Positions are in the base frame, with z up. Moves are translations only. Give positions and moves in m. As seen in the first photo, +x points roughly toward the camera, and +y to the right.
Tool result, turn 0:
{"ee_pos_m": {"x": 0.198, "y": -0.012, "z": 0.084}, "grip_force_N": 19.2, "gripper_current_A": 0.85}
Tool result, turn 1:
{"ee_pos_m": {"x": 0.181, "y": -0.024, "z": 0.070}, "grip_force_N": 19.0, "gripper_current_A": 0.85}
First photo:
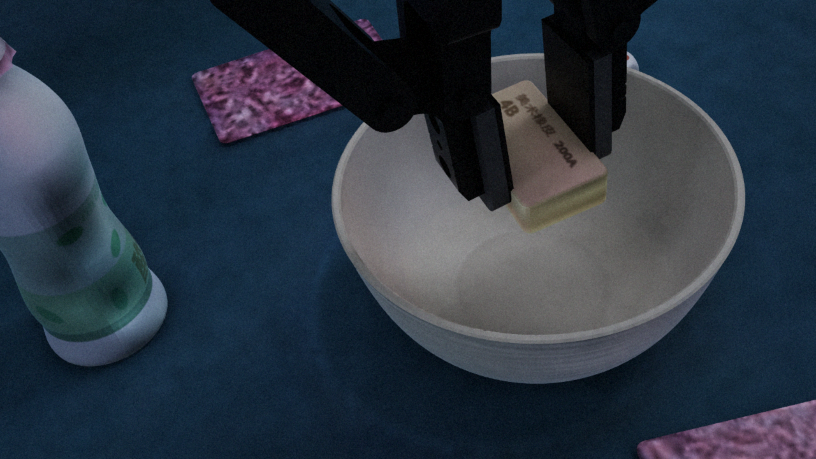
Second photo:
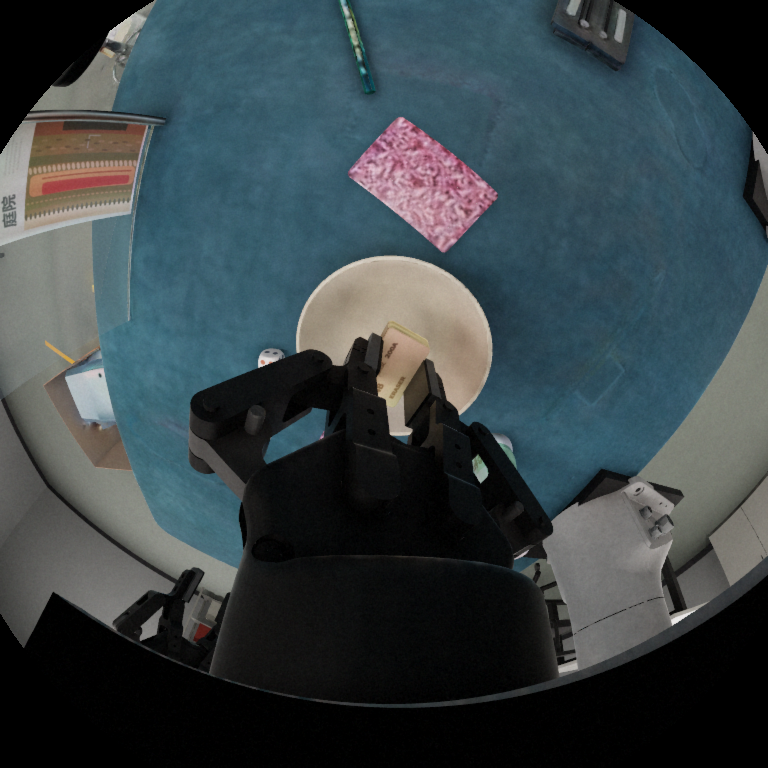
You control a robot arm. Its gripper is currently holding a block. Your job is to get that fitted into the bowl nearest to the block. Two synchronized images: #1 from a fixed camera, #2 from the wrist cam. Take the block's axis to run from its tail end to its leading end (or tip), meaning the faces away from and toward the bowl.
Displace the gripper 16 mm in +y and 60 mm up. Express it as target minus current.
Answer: {"x": 0.000, "y": 0.016, "z": 0.060}

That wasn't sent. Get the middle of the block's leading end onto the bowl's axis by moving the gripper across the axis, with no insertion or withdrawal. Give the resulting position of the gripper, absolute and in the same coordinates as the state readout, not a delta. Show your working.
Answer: Now at {"x": 0.181, "y": -0.024, "z": 0.070}
Move by {"x": 0.000, "y": 0.001, "z": 0.000}
x: 0.181 + 0.000 = 0.181
y: -0.024 + 0.001 = -0.023
z: 0.070 + 0.000 = 0.070
=> {"x": 0.181, "y": -0.023, "z": 0.070}
